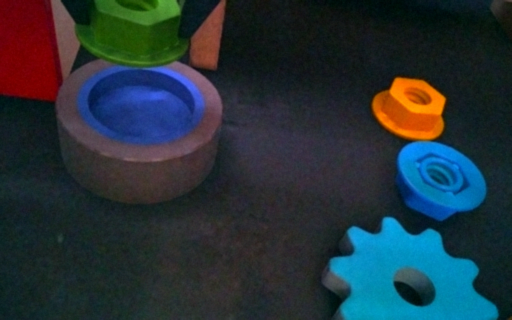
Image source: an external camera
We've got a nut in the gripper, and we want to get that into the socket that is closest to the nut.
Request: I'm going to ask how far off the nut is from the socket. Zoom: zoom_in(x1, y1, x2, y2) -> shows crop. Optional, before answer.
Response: zoom_in(0, 0, 260, 260)
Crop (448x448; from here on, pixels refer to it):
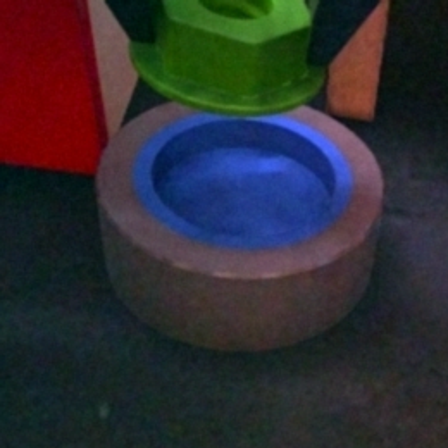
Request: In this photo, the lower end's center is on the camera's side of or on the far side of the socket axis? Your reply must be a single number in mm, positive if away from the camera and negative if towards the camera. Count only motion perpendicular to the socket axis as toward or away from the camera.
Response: 3.1
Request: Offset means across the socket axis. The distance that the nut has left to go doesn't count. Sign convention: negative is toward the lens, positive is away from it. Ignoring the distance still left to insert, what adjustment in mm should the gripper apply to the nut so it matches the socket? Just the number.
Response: -3.1
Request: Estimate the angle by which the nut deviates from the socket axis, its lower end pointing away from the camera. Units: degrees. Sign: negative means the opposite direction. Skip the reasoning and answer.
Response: 0
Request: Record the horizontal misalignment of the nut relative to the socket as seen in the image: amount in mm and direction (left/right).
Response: 3.4 mm left
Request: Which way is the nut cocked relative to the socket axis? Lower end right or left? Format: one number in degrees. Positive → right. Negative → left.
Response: -4
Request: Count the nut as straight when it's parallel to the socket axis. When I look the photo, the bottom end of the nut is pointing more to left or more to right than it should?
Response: left
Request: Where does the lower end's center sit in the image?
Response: (229, 61)
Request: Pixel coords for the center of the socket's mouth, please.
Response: (246, 173)
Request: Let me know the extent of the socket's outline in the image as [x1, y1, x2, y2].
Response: [151, 119, 335, 236]
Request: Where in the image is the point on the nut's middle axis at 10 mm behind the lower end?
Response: (234, 12)
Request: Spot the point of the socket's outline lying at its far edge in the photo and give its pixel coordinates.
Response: (246, 119)
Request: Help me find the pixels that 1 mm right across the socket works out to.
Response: 5.1
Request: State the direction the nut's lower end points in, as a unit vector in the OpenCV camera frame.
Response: [-0.25, 0.68, 0.68]
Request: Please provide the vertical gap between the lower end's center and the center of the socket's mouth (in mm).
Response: 23.8 mm
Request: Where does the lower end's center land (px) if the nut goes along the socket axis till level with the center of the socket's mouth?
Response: (228, 163)
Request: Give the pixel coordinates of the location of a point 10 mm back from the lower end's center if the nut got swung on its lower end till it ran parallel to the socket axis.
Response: (230, 11)
